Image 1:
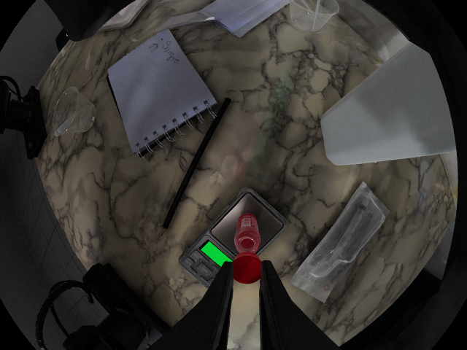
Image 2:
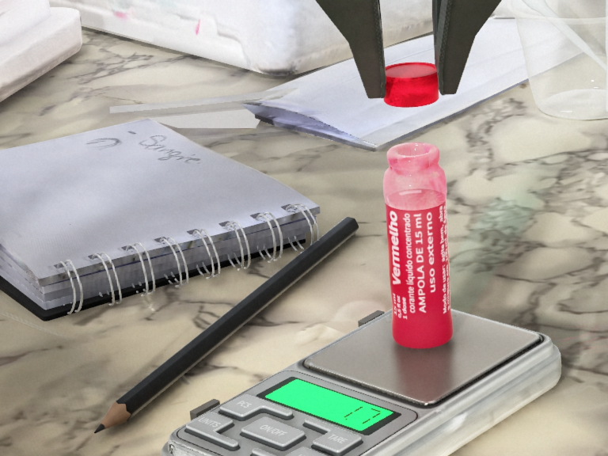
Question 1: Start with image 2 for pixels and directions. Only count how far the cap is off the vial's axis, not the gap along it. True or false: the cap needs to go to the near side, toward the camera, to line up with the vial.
False

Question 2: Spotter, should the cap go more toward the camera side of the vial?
No
